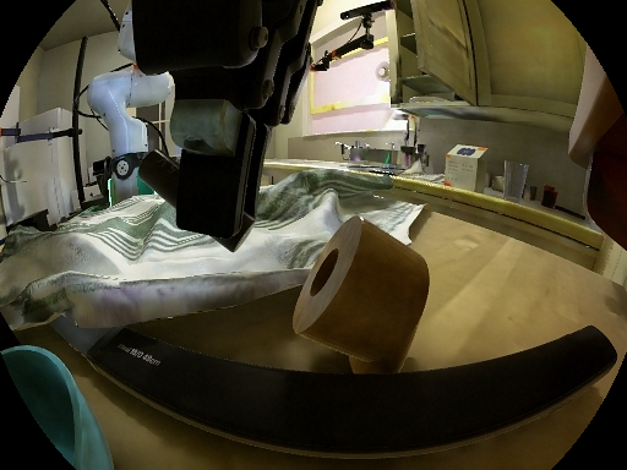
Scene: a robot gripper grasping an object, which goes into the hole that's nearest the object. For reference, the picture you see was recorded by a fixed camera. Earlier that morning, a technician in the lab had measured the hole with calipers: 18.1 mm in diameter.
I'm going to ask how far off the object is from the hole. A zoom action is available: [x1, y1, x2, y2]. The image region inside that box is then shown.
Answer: [40, 120, 340, 420]
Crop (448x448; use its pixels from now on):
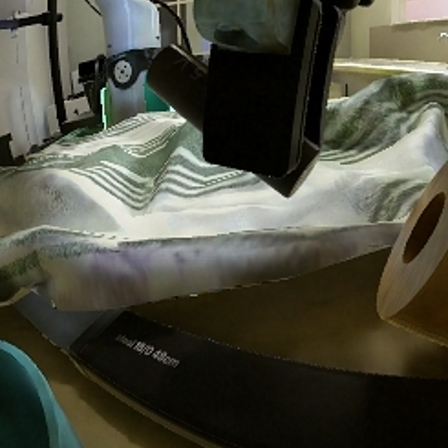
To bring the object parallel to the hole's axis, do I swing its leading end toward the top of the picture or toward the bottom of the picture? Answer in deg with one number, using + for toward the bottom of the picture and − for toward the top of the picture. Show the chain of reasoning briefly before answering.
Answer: Leading end at (307, 176)
50 mm back along its center line: (164, 66)
If it were straight, that would be at (155, 82)
The difference has a component of 18.5 px toward the top of the picture
At about 3.8 px/mm, that's 18.5 / 3.8 = 4.9 mm
Its tail end leans asin(4.9 / 50) = 6° that way, so its leading end points toward the bottom of the picture
Answer: -6
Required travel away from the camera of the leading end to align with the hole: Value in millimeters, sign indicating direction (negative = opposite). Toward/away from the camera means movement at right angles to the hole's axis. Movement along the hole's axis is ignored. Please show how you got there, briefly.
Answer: Leading end at (307, 176), hole at (423, 227)
Gap along the axis ≈ 28.3 mm
Pushed straight in, it lands at (412, 234)
Its miss has a component of 6.4 px further from the camera
Scale that way ≈ 0.99 px/mm
Offset = 6.4 / 0.99 = 6.5 mm
Answer: -6.5
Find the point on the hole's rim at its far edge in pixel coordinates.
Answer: (415, 224)
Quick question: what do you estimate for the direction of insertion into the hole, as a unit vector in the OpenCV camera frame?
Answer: [0.86, 0.49, 0.12]
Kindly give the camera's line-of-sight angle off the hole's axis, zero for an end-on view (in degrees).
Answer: 76
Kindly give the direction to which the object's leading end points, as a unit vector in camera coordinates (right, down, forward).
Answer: [0.81, 0.58, 0.13]
